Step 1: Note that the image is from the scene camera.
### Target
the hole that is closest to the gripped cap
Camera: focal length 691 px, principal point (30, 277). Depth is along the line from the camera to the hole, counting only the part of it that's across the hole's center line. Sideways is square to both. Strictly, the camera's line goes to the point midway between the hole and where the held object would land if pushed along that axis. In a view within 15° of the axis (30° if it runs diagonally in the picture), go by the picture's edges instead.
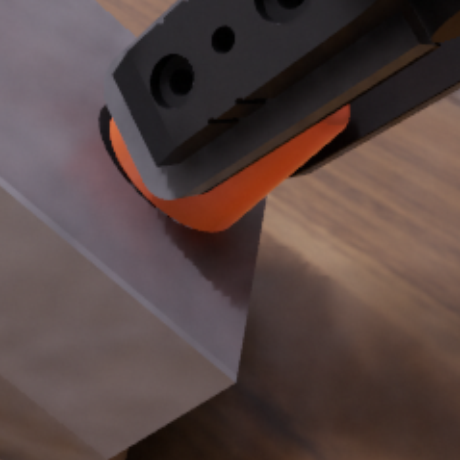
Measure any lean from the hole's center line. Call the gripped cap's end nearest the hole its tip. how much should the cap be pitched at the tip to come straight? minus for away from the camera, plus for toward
+3°

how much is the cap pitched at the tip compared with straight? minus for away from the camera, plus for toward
-3°

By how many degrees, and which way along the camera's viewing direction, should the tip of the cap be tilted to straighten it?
3° toward the camera

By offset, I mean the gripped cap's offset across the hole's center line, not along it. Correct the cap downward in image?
No
